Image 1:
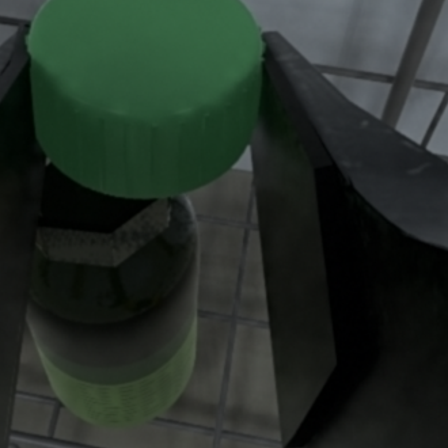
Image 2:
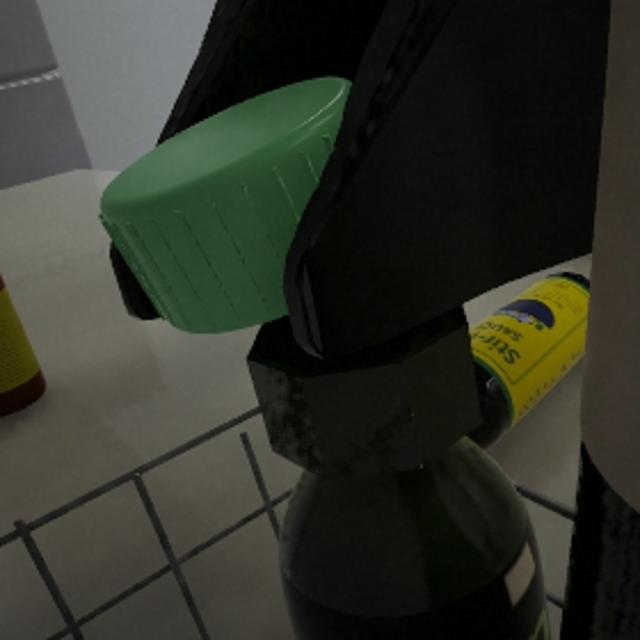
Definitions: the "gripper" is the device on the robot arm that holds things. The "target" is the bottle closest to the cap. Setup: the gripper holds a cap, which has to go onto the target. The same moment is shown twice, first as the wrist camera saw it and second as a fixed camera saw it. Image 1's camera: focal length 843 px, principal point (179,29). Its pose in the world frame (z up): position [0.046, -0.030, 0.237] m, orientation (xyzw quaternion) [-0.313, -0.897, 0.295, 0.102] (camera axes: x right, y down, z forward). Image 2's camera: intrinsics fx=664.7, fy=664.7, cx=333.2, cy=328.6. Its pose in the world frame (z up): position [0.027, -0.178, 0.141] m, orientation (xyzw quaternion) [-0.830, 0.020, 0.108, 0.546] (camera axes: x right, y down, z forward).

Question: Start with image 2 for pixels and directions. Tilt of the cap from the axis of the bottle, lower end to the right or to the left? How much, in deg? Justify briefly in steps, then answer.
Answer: Lower end at (281,254)
10 mm back along its center line: (249,191)
If it were straight, that would be at (264,184)
The difference has a component of 15.1 px to the left
At about 7.52 px/mm, that's 15.1 / 7.52 = 2.0 mm
Its top leans asin(2.0 / 10) = 12° that way, so its lower end points to the right
Answer: 12° right
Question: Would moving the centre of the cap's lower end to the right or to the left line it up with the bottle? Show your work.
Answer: Lower end at (281,254), bottle at (354,321)
Gap along the axis ≈ 9.8 mm
Pushed straight on, it lands at (296,318)
Its miss has a component of 56.0 px to the left
Scale that way ≈ 7.09 px/mm
Offset = 56.0 / 7.09 = 7.9 mm
Answer: Right
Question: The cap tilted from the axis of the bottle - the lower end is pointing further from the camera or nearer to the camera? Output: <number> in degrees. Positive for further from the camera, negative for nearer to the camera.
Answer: 7
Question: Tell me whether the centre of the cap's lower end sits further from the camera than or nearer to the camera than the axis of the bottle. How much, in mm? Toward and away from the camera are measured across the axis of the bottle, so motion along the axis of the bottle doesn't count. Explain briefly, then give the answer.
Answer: Image 2: lower end at (281,254), bottle at (354,321)
Image 1: lower end at (144,112), bottle at (90,151)
Let g be the gap along the axis, d the offset away from image 2's camera, and s the offset to the right in image 2
s ≈ -7.9 mm
In image 2 it looks 11.3 mm out along the axis: 0.93 g + 0.38 d + 0.02 s = 11.3
In image 1 it looks 4.5 mm out along the axis: 0.48 g - 0.71 d - 0.52 s = 4.5
Solving: g = 9.8 mm, d = 6.1 mm
Answer: 6.1 mm further
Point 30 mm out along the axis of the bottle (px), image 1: (72,53)
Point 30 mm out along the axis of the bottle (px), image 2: (307,94)
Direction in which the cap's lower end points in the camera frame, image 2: [0.38, 0.79, 0.49]
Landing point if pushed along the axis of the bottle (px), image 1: (146,141)
